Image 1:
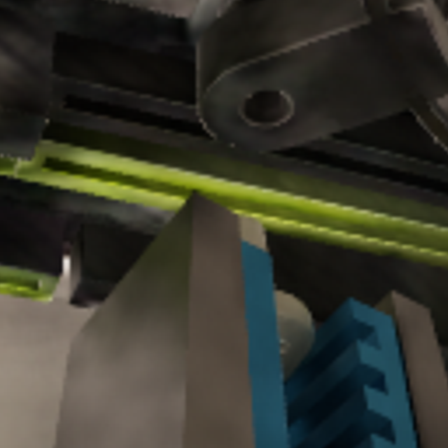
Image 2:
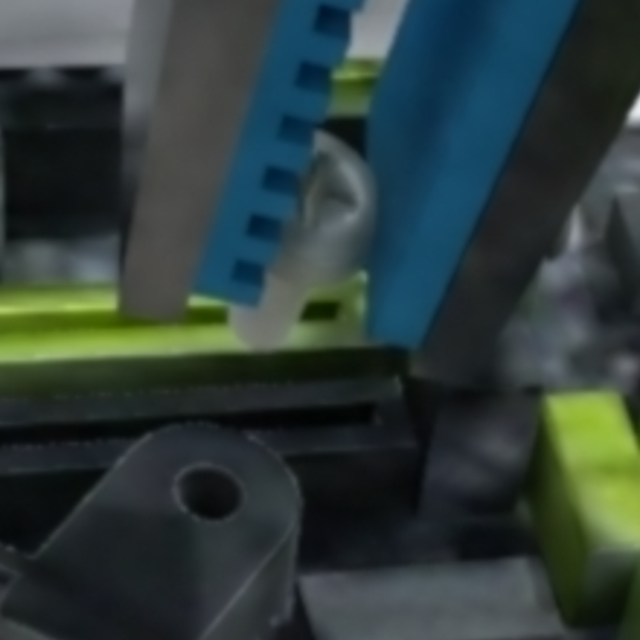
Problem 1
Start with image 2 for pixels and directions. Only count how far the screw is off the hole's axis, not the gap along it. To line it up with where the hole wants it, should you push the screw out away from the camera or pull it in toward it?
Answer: Pull in
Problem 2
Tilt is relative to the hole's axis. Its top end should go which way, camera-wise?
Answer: Away from the camera.
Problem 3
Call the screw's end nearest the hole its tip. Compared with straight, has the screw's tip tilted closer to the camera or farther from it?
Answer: Farther from the camera.
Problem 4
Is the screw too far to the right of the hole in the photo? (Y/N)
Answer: Y
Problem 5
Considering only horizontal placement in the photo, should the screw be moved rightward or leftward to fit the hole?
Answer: It should be moved leftward.
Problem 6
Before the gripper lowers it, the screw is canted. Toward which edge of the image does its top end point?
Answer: Right
